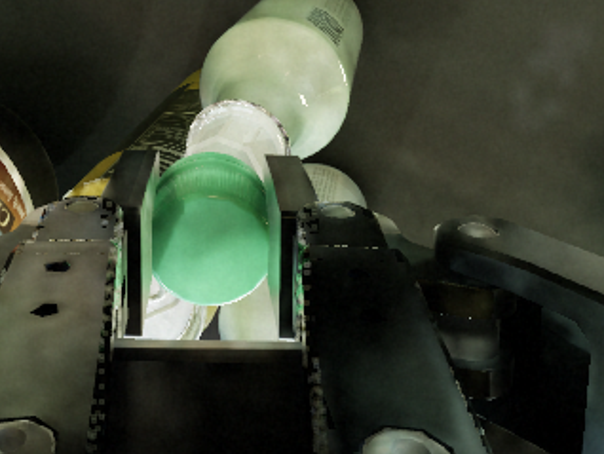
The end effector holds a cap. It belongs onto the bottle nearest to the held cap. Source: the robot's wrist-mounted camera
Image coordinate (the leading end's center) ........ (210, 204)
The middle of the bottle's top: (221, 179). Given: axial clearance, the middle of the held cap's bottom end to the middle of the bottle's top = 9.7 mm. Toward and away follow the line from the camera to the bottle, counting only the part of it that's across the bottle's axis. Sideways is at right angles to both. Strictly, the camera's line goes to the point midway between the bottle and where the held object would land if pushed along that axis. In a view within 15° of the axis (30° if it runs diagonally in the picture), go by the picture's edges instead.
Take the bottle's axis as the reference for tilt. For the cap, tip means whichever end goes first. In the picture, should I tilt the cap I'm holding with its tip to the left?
No
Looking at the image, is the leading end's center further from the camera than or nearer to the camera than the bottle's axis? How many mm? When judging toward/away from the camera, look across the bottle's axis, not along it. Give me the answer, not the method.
further, 1.5 mm
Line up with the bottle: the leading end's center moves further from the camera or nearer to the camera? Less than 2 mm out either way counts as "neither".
neither
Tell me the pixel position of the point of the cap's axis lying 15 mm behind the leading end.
(209, 242)
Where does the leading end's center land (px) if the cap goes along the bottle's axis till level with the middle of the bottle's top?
(221, 185)
